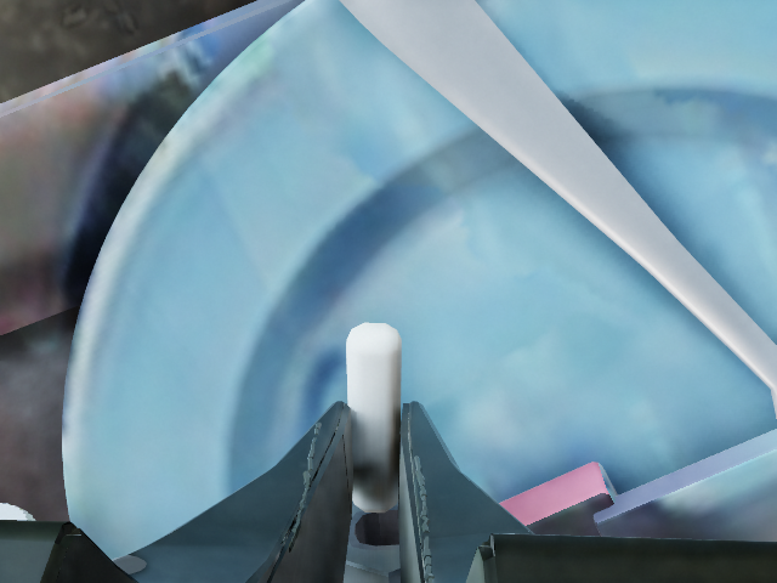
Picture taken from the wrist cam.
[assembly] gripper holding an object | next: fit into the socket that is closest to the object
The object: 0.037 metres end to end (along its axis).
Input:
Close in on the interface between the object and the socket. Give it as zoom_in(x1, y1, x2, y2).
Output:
zoom_in(240, 293, 530, 583)
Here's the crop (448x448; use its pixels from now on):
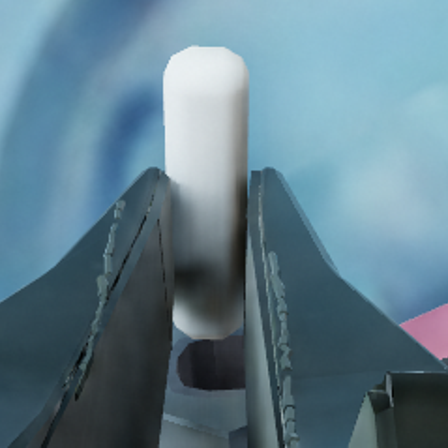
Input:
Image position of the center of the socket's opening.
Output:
(232, 361)
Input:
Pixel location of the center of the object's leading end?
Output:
(208, 326)
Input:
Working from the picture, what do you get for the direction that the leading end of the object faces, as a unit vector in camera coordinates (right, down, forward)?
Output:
[0.00, 0.85, 0.53]
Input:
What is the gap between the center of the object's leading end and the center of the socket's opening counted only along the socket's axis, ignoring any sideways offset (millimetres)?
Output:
3 mm
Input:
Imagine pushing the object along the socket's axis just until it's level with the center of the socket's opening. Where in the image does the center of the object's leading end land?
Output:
(210, 347)
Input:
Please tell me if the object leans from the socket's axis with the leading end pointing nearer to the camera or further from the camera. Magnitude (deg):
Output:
Further, 15 deg
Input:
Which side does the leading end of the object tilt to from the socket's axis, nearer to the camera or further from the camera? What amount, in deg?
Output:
Further, 15 deg
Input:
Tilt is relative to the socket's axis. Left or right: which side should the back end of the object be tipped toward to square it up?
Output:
Left
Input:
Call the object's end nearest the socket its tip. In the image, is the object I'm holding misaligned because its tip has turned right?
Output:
No
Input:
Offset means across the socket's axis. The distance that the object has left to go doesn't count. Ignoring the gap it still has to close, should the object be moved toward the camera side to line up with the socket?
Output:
Yes
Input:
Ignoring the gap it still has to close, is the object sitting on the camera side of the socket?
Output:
No
